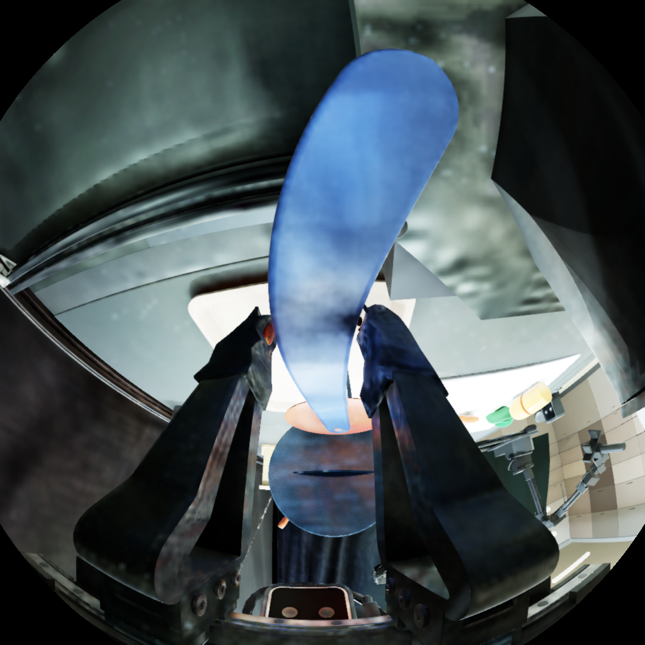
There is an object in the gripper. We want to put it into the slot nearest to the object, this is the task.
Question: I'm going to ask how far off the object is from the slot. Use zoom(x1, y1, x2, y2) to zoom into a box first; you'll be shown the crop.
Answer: zoom(150, 190, 530, 570)
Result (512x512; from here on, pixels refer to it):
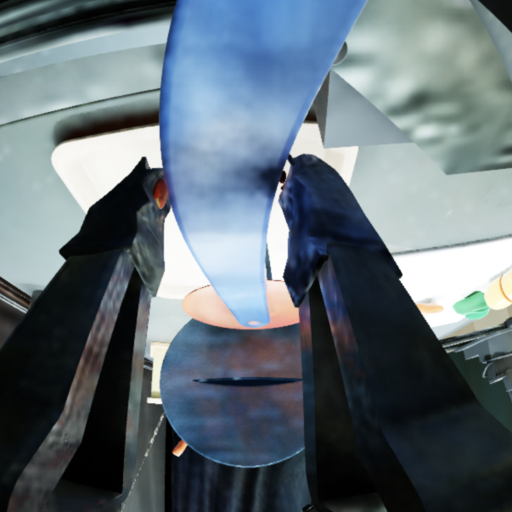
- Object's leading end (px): [252, 328]
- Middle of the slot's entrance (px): [248, 381]
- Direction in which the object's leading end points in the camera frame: [0.03, 0.67, 0.75]
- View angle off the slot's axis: 4°
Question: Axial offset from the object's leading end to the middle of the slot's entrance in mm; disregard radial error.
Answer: Hard to tell from nearly end-on: about 0 to 9 mm. A look from the side would settle it.
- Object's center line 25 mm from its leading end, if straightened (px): [252, 316]
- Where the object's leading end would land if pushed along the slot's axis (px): [252, 329]
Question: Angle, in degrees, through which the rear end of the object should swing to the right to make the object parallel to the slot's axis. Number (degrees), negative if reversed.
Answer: -1
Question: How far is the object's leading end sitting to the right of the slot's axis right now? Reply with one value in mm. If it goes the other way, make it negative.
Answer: 2.1
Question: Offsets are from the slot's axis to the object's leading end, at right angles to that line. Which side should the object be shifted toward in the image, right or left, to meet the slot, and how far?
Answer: Left, 2.1 mm
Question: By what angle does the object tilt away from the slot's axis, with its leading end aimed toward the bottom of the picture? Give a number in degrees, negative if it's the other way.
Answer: 4
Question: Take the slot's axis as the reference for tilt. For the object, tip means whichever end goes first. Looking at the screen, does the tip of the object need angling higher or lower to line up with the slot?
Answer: Higher
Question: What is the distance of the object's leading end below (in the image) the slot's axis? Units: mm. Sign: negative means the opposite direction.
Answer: -26.5
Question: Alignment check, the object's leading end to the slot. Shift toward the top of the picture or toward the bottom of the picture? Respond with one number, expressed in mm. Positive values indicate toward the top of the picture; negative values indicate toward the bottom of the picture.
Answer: -26.5
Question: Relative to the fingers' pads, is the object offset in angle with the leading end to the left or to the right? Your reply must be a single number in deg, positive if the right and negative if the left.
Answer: 3
